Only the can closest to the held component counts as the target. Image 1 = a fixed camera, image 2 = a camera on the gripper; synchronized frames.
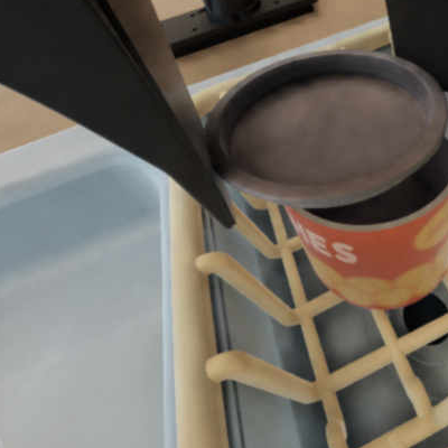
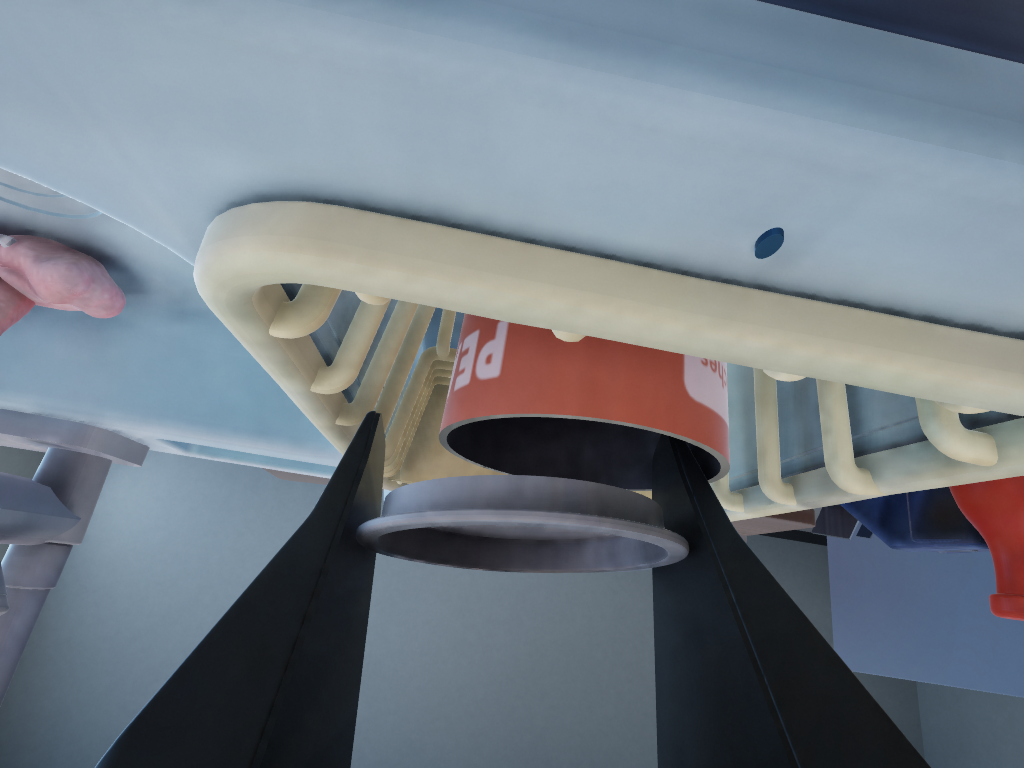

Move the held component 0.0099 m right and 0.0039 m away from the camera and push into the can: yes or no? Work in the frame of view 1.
No. Tilt the held component's back end 3 degrees left and 7 degrees towards the camera, pivoting on its leading end. Then make that move, and push it straight in.
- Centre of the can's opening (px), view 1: (363, 140)
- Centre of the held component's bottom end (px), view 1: (327, 127)
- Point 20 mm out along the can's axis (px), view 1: (355, 94)
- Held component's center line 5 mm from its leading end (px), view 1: (324, 113)
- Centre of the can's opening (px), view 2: (578, 458)
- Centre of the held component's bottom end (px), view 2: (522, 512)
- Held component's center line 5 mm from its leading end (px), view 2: (521, 536)
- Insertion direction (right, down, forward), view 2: [0.14, -0.93, 0.35]
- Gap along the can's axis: 0.0133 m
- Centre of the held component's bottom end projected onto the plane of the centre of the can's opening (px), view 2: (530, 452)
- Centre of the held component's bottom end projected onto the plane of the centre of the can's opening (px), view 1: (334, 156)
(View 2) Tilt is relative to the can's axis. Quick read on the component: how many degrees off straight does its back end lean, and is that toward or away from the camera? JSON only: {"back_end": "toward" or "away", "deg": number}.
{"back_end": "toward", "deg": 5}
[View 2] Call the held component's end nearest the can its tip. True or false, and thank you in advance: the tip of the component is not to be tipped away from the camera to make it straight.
True
